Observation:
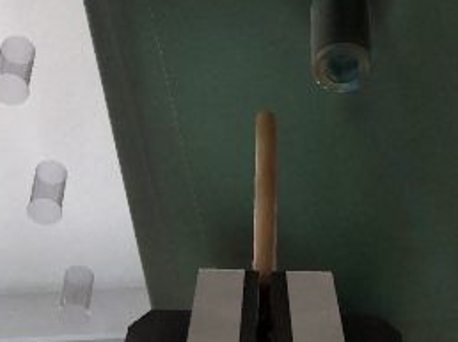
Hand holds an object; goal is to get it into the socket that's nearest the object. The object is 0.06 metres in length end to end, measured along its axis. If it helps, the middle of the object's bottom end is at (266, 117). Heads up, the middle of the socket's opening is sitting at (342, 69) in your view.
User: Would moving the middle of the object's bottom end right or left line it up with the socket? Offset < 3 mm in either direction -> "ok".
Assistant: right
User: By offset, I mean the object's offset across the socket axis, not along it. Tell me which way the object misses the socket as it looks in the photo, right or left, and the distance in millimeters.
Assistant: Left, 10 millimeters
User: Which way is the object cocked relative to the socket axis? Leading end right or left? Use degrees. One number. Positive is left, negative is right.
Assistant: 0
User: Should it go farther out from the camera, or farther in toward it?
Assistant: Farther out from the camera, 2 mm.
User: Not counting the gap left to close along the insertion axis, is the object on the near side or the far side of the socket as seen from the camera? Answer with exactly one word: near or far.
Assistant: near
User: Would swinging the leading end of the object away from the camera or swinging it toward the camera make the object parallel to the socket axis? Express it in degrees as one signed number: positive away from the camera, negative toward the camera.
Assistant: 1
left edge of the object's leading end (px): (256, 117)
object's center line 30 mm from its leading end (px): (264, 292)
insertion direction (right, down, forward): [0.04, -0.76, 0.65]
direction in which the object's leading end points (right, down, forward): [0.04, -0.77, 0.64]
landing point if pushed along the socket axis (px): (268, 58)
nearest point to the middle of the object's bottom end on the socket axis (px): (344, 128)
